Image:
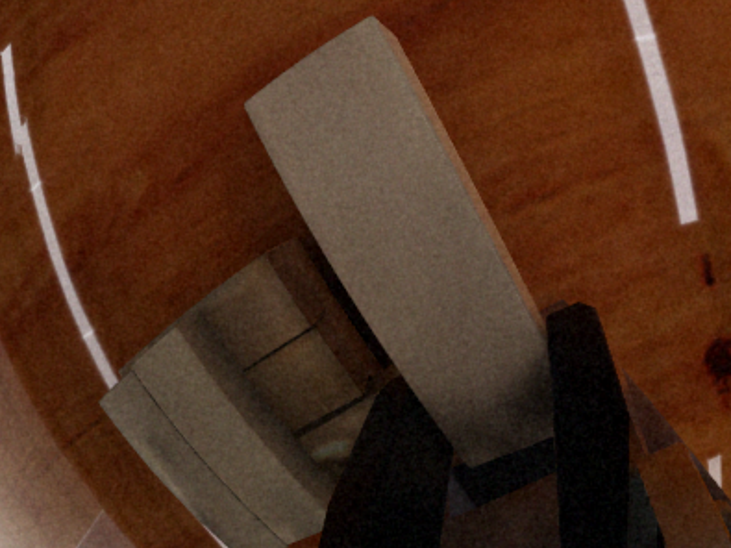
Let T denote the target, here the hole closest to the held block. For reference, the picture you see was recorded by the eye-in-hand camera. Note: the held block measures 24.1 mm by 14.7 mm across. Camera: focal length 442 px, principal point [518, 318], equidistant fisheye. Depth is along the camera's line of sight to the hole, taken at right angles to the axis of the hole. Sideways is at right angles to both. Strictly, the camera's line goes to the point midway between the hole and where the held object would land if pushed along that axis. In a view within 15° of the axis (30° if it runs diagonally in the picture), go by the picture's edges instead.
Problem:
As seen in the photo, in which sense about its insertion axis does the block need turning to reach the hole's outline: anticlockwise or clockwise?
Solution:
anticlockwise
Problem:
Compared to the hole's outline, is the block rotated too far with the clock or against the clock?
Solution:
with
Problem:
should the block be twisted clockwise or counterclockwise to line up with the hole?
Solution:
counterclockwise
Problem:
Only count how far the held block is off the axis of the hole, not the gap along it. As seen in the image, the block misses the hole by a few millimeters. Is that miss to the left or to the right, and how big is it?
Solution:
To the right, 8.8 mm
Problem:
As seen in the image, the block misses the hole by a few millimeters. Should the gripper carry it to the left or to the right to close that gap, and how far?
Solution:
To the left, 8.8 mm
